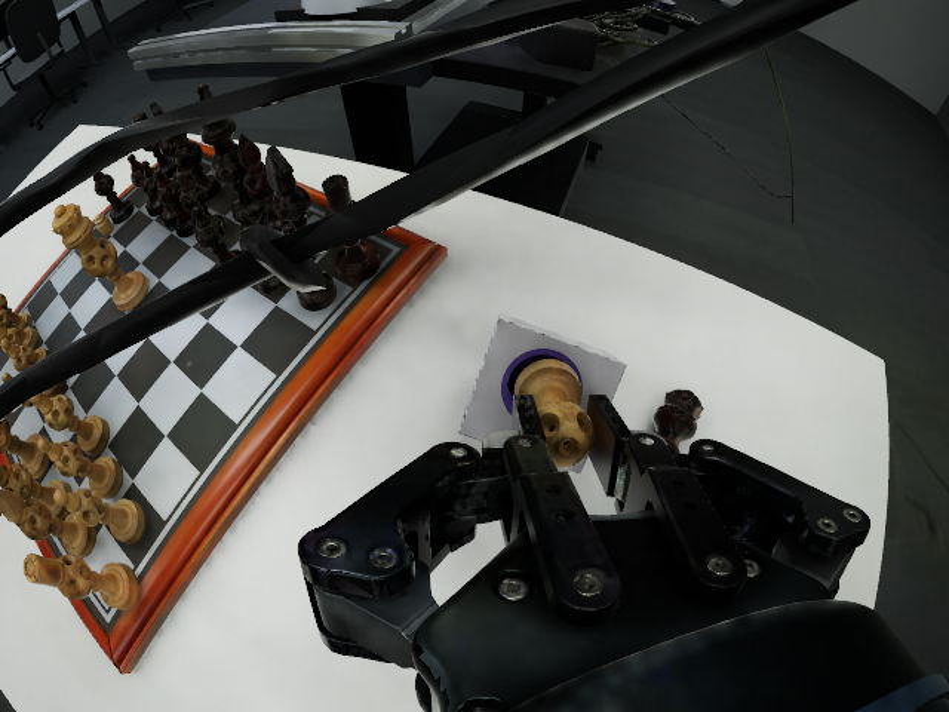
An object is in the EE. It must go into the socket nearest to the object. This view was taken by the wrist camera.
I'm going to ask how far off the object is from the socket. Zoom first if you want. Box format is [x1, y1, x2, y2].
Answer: [440, 290, 630, 480]
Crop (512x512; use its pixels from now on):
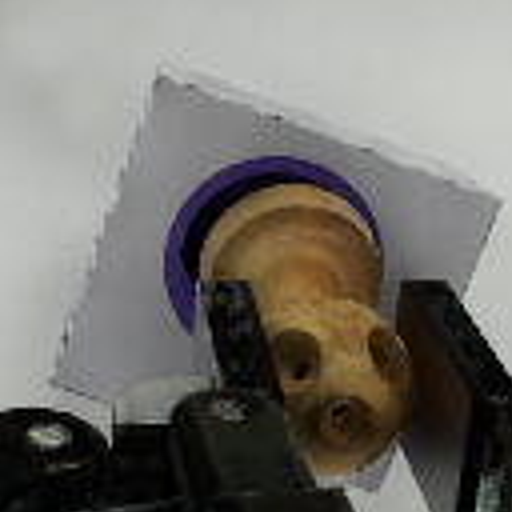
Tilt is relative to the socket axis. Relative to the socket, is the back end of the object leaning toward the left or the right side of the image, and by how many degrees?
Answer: Toward the right side, 3 degrees
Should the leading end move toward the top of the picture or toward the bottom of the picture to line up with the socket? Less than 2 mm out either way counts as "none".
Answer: none
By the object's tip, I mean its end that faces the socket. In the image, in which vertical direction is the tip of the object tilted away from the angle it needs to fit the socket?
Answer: Up
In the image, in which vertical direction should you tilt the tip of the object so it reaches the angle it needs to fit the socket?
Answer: Down
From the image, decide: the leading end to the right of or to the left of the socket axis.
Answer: right
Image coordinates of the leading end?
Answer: (288, 267)
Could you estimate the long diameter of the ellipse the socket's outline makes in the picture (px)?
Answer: 188 px
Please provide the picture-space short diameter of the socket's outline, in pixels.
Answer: 181 px
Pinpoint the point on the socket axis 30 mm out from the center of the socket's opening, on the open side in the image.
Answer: (290, 312)
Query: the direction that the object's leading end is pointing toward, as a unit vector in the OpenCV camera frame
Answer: [0.01, -0.31, 0.95]
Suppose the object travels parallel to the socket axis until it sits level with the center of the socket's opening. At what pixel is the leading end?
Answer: (285, 261)
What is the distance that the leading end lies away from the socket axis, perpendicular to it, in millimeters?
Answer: 2.1 mm
